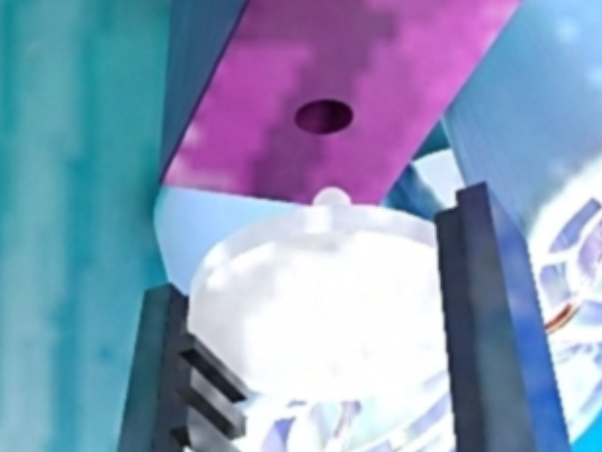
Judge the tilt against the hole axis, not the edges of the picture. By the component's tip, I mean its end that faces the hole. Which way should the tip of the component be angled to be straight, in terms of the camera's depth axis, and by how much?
Toward the camera, 5.8°
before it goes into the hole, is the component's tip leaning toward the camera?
no
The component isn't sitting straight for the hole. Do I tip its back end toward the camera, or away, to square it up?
Away
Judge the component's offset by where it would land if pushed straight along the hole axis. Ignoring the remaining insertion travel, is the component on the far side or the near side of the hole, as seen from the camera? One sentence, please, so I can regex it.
It is on the far side.
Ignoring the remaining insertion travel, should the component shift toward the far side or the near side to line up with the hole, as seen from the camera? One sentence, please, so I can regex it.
It should shift toward the near side.
